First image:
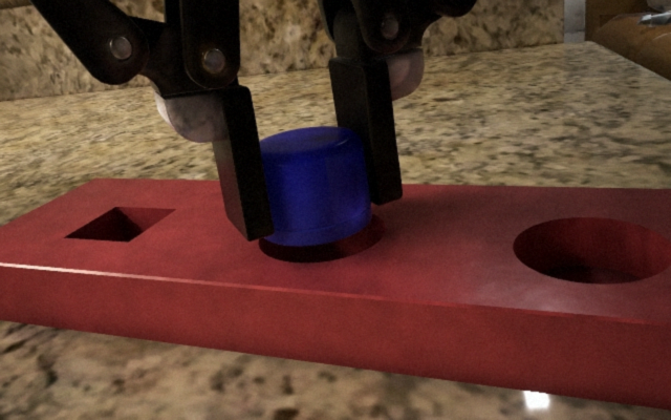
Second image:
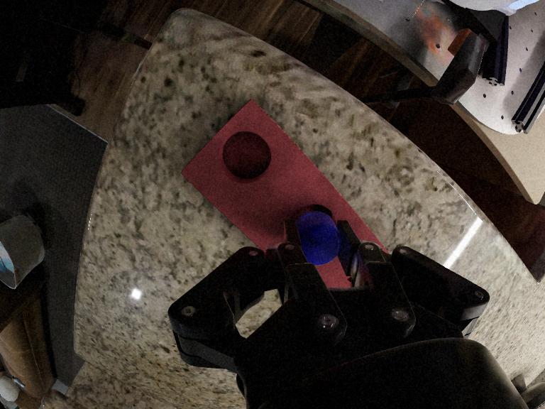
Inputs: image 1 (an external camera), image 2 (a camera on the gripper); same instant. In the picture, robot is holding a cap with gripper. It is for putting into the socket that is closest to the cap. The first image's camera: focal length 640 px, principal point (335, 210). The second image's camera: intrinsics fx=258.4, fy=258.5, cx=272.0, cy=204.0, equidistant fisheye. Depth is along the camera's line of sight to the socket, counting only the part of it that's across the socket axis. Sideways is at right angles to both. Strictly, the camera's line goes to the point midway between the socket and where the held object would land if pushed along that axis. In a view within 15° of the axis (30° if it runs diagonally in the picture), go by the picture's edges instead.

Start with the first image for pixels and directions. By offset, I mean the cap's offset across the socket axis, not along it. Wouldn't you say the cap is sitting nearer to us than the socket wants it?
No
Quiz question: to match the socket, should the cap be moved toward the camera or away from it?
Toward it
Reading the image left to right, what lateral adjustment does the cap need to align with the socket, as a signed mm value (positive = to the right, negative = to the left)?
+1.2 mm
